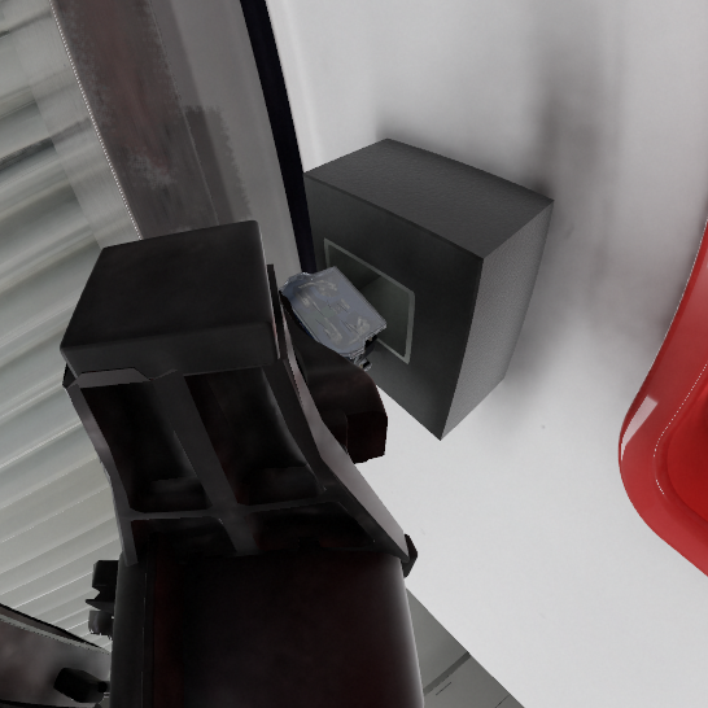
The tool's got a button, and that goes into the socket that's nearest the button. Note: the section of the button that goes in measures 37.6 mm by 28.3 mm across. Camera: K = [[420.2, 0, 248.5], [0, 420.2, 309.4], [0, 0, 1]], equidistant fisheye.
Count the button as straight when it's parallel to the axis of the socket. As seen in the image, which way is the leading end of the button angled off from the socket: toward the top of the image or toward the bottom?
bottom
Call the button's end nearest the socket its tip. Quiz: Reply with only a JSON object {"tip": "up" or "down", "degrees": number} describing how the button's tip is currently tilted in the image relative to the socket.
{"tip": "down", "degrees": 5.9}
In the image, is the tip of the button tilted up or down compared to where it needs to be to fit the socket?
down
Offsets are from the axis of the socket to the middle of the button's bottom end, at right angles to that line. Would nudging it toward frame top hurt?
No
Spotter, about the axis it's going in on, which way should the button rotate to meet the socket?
Counterclockwise
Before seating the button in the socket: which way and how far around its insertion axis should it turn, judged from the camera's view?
counterclockwise 12.9°
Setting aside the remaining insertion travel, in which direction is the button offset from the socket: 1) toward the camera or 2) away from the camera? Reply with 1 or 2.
2
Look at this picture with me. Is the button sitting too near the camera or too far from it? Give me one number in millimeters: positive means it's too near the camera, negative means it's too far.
-8.0 mm
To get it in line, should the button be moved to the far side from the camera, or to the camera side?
To the camera side, 8.0 mm.
